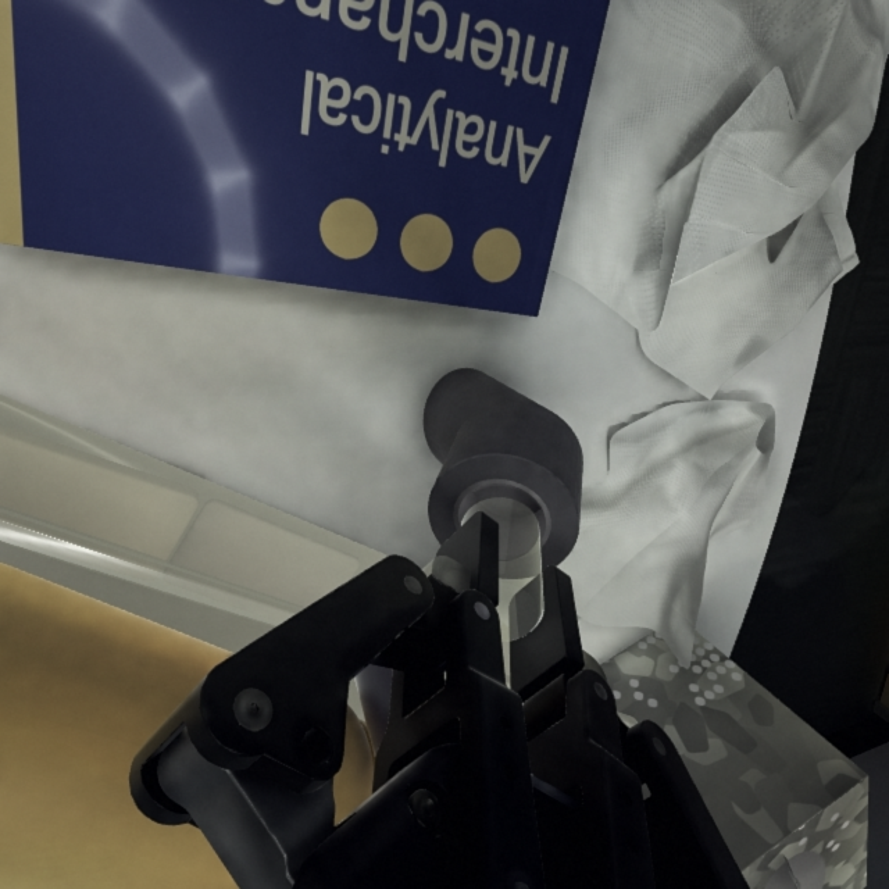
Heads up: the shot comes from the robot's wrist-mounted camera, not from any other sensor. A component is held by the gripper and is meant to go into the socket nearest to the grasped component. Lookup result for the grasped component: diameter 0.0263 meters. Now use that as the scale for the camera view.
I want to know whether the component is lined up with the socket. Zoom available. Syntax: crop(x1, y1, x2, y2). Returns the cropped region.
crop(420, 430, 640, 650)
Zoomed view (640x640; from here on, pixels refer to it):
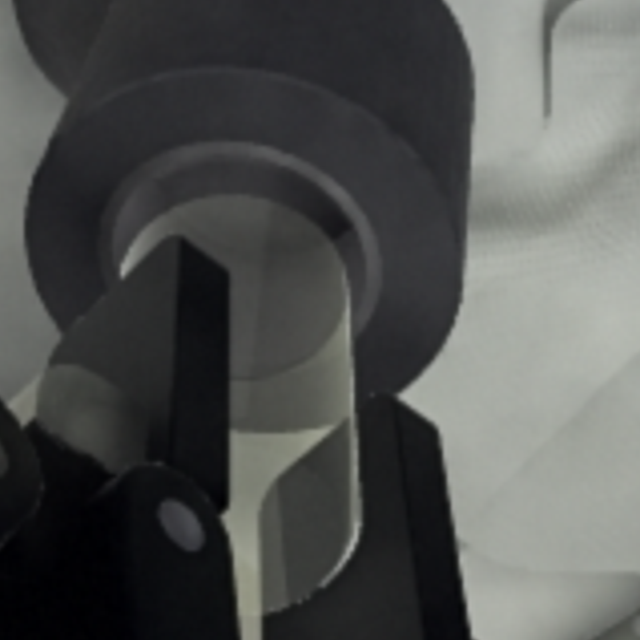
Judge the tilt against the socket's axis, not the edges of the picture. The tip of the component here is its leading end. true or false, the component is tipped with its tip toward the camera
false
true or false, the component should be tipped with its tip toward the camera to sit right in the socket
true
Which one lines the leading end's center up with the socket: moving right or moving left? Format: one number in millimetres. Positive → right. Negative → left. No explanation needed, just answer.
-0.3
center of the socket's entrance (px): (237,263)
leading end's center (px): (232,290)
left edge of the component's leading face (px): (121,270)
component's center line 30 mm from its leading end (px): (230,468)
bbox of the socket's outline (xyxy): [112, 154, 366, 365]
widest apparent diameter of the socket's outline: 258 px
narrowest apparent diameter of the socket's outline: 206 px
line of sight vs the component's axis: 36 degrees
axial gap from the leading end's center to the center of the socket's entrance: 4.8 mm
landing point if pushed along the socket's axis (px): (238,266)
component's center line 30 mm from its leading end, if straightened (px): (189,468)
